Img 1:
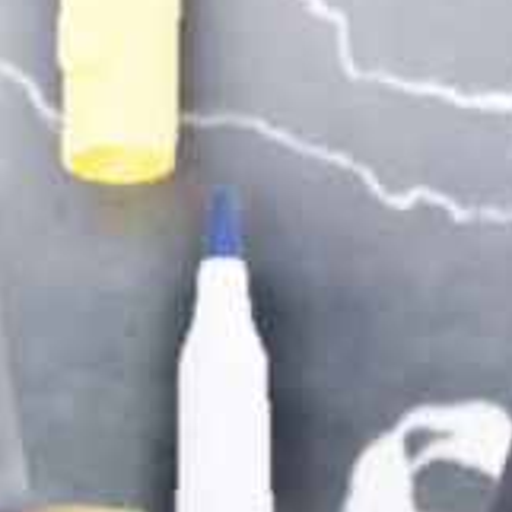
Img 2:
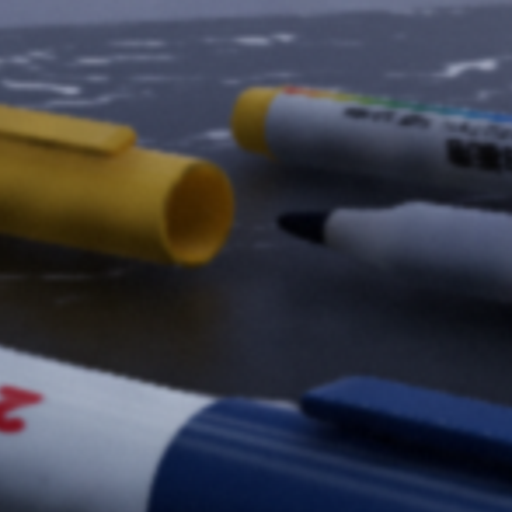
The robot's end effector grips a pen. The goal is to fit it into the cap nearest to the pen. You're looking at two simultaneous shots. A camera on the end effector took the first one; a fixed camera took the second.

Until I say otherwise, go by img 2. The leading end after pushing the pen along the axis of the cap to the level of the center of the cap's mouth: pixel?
(263, 218)

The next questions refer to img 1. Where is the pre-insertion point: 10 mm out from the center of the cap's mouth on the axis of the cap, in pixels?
(116, 266)

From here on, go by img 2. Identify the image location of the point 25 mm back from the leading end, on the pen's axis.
(481, 253)

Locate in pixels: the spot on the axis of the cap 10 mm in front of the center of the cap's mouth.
(277, 230)

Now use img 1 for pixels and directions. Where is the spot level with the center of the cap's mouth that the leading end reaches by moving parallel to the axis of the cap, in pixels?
(221, 170)

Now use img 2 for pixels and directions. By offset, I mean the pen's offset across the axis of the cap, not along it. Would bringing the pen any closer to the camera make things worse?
No

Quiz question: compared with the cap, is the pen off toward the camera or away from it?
Away from it

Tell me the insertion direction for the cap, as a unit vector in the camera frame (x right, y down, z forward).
[-0.86, -0.14, 0.48]

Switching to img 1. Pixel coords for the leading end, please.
(222, 188)

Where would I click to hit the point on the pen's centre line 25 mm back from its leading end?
(223, 449)

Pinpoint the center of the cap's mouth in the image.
(118, 165)

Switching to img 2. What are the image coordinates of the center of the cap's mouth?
(198, 215)

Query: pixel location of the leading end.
(278, 220)

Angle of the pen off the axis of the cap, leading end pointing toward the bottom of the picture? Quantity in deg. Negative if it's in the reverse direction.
1.1

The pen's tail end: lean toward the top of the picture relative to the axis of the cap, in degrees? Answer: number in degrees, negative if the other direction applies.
1.1

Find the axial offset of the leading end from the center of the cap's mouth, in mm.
1.9 mm

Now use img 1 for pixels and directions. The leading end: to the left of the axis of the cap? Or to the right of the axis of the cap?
Right

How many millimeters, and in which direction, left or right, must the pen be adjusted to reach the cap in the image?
10.0 mm, left
